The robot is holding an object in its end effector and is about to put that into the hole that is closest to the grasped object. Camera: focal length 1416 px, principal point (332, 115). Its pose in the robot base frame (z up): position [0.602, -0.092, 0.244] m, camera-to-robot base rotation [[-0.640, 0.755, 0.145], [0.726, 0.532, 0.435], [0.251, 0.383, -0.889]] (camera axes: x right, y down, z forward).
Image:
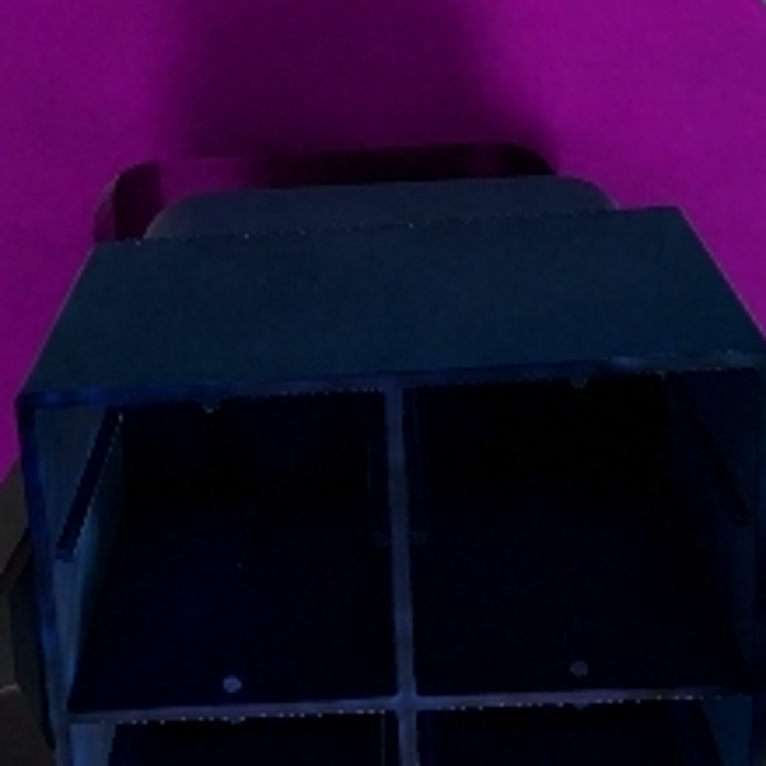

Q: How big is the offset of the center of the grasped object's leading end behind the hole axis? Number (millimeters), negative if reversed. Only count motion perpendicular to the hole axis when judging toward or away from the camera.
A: 0.4

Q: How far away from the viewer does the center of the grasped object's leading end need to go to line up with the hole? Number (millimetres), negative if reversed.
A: -0.4

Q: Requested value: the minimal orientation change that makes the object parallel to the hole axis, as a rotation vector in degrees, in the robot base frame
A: [4, -4, -1]

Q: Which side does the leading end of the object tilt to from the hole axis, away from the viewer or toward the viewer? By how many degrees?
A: Toward, 5.6 deg

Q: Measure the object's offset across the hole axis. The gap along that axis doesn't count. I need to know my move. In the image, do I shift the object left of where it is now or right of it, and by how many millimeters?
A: Left of it, 6.5 mm

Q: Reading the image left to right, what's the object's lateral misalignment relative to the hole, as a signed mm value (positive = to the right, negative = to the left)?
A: +6.5 mm

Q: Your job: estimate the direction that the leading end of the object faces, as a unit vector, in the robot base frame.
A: [-0.07, 0.29, -0.95]

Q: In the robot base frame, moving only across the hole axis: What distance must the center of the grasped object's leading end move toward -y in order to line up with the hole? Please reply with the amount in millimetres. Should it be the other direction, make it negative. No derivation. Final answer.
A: 4.9

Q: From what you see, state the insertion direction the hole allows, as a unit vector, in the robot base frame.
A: [0.00, 0.35, -0.94]

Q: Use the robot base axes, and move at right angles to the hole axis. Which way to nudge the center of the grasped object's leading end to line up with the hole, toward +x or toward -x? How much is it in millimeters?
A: +x, 3.9 mm
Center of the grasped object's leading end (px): (391, 406)
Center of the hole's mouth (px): (339, 380)
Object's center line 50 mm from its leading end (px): (404, 668)
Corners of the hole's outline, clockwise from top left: (86, 165), (564, 137), (580, 586), (128, 607)
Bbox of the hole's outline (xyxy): [86, 137, 580, 607]
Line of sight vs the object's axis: 27.1 deg
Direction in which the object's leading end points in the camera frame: [0.02, -0.27, 0.96]
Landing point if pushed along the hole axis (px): (390, 383)
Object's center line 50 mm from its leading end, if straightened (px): (402, 619)
